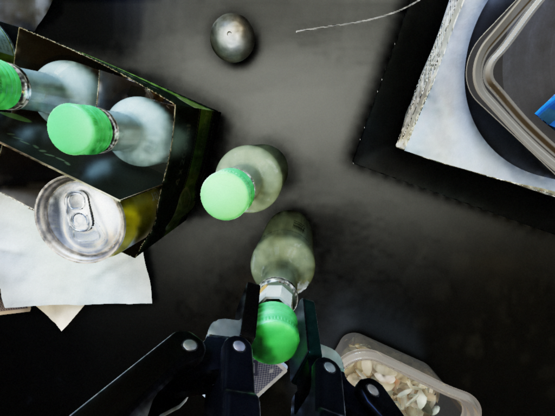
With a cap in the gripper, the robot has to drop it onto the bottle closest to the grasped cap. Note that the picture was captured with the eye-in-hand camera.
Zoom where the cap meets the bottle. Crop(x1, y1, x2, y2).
crop(220, 260, 320, 360)
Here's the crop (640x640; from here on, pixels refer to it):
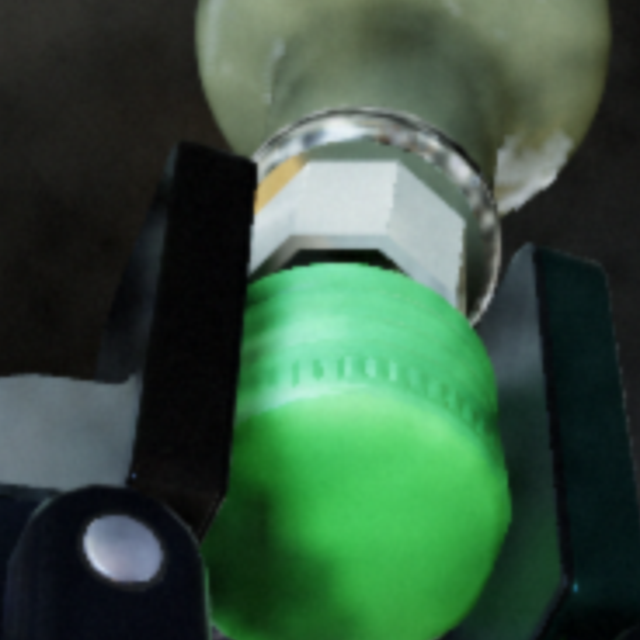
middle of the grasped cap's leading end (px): (332, 390)
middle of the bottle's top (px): (343, 339)
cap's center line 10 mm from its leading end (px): (337, 473)
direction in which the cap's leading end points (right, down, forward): [-0.05, -0.30, 0.95]
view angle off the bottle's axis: 30°
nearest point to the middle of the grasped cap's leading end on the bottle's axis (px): (332, 392)
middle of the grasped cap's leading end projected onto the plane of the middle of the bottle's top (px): (342, 337)
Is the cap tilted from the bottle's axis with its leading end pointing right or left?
left
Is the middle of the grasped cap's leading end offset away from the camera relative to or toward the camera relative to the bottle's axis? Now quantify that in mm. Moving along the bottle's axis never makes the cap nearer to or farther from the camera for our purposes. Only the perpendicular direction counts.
0.1 mm toward
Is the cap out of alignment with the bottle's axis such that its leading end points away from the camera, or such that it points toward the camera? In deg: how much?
4° toward
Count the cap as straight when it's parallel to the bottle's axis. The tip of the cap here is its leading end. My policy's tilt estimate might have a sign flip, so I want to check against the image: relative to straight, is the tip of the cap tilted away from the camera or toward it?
The tip is tilted toward the camera.
